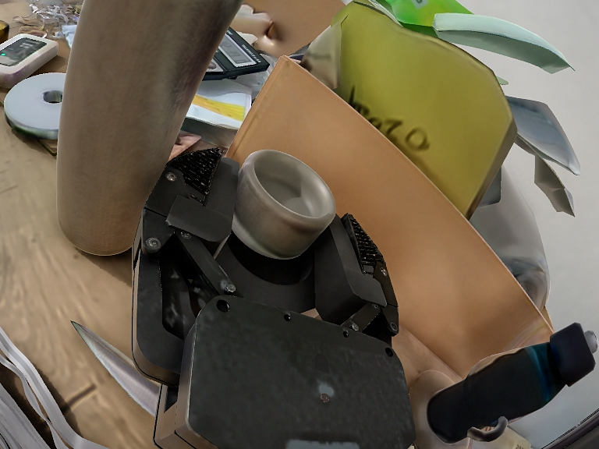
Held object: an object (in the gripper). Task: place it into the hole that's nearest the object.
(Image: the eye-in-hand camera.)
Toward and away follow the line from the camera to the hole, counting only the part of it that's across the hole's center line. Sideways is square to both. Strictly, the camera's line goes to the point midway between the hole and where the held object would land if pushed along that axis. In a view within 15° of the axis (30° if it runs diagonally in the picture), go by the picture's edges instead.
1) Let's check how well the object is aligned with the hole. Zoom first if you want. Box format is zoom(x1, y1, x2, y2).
zoom(150, 130, 370, 350)
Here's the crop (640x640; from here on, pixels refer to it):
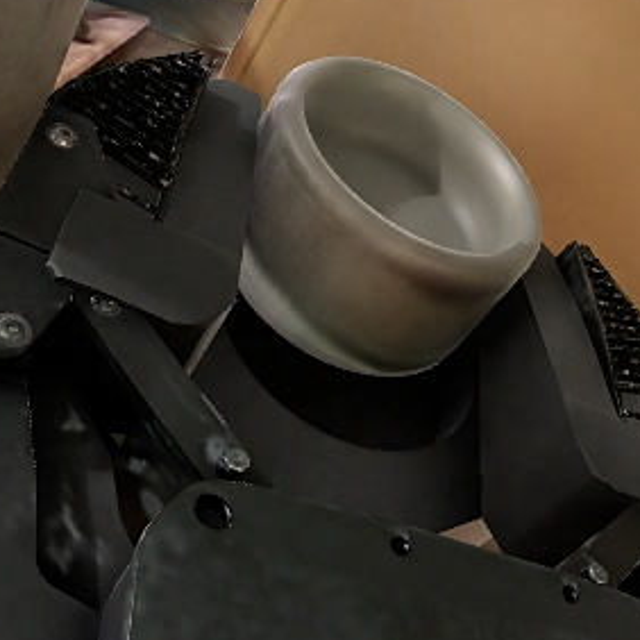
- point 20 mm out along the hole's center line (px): (400, 263)
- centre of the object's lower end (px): (338, 268)

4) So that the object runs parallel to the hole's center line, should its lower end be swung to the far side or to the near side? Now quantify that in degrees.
0°

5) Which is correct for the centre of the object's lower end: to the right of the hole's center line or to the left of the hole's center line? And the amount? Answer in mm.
9.7 mm left

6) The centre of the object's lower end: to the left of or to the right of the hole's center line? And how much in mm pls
9.7 mm left
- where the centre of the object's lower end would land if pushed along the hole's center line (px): (337, 270)
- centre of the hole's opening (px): (353, 322)
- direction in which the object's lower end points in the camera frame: [-0.52, 0.63, 0.57]

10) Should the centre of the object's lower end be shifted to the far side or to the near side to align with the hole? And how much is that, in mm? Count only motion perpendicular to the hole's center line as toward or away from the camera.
10.5 mm to the near side

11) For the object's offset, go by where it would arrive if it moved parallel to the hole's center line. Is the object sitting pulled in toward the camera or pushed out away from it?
Pushed out away from the camera, 10.5 mm.
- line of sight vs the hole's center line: 49°
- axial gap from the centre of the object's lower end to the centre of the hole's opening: 0.8 mm
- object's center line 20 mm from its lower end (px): (382, 207)
